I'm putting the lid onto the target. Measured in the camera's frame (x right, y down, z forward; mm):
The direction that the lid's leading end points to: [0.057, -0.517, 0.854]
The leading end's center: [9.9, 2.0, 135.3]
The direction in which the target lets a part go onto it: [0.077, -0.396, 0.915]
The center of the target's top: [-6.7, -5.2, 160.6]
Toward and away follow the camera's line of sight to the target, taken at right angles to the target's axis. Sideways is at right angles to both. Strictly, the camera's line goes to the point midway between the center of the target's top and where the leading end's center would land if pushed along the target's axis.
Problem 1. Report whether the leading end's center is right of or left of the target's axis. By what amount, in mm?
Right, 17.8 mm

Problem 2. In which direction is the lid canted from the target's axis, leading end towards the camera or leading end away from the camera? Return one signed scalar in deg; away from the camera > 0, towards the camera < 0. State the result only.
-8

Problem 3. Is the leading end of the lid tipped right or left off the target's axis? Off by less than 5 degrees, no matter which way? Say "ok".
ok

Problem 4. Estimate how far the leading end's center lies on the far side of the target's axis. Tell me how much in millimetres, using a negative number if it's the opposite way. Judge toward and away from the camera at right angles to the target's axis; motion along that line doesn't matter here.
-6.2
